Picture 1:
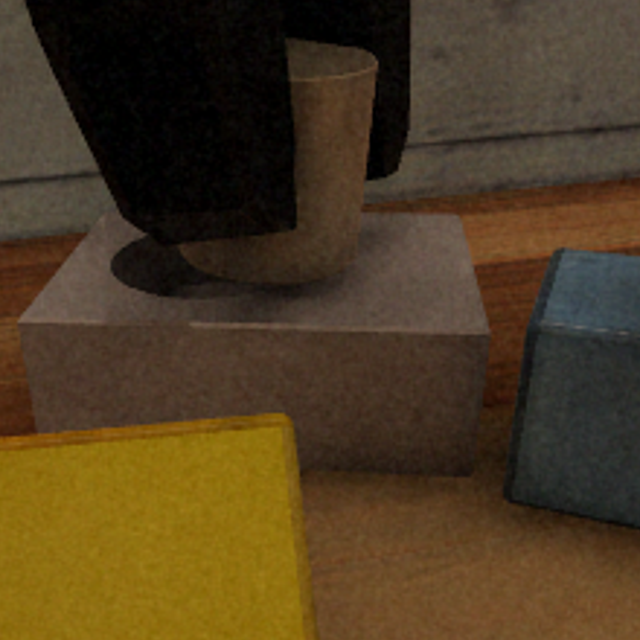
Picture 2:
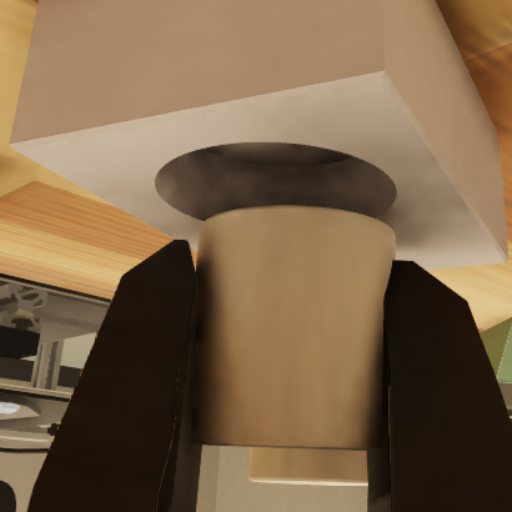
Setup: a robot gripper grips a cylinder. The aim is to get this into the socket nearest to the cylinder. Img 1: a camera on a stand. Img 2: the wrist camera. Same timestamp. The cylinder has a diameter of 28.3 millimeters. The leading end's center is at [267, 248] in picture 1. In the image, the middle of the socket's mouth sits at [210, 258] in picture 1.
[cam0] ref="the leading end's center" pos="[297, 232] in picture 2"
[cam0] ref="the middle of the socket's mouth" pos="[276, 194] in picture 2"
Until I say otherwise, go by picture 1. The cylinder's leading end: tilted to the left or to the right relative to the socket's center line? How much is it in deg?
3° left
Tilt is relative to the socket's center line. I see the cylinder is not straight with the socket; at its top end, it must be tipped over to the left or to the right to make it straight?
It must be tipped to the left.
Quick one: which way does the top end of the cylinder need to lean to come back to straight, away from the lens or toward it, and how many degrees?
Away from the lens, 2°
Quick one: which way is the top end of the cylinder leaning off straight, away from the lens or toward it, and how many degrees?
Toward the lens, 2°
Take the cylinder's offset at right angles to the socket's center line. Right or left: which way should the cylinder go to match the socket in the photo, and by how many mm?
Left, 9.3 mm
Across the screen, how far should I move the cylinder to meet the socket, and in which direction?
9.3 mm to the left
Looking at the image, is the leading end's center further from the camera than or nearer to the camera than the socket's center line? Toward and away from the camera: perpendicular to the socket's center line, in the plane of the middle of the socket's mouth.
Nearer
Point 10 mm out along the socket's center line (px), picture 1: [206, 198]
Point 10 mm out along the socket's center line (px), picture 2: [272, 265]
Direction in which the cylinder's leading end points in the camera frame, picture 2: [0.03, -0.94, 0.34]
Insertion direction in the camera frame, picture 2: [0.03, -0.91, 0.40]
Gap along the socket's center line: 0.22 cm
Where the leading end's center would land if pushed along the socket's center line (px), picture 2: [297, 218]
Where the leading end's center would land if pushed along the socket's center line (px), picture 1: [267, 261]
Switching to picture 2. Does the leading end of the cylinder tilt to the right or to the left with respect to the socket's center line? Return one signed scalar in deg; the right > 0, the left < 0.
0
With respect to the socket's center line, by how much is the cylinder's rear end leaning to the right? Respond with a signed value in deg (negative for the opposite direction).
0
